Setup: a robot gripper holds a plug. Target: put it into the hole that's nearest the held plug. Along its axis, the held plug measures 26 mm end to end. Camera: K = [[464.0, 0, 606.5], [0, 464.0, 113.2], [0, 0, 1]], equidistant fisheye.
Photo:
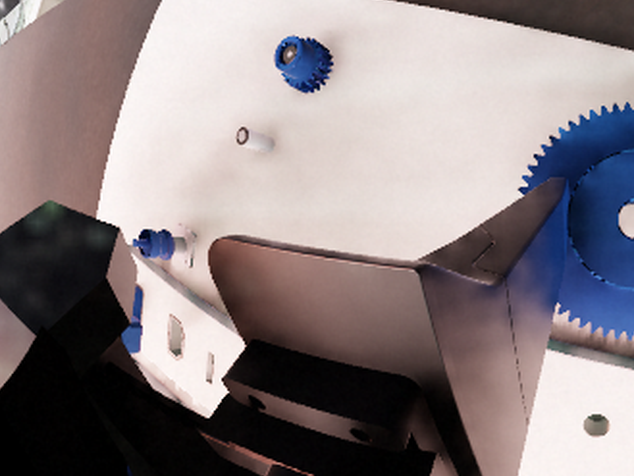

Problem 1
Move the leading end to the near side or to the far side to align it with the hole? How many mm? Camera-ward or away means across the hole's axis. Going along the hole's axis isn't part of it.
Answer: near side, 5.0 mm

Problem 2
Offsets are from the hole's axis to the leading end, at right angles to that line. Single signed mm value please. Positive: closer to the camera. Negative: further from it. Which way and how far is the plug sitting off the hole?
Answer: -5.0
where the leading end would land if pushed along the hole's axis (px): (168, 332)

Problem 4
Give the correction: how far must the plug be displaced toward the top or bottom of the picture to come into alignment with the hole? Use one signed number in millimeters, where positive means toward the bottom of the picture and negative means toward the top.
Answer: +3.9 mm

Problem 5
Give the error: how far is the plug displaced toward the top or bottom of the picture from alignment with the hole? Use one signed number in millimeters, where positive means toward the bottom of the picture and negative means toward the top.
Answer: -3.9 mm
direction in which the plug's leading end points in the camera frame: [-0.06, 0.33, 0.94]
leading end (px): (137, 336)

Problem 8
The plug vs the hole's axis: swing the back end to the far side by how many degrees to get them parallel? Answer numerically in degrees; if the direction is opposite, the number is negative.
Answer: +4.1
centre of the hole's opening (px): (175, 339)
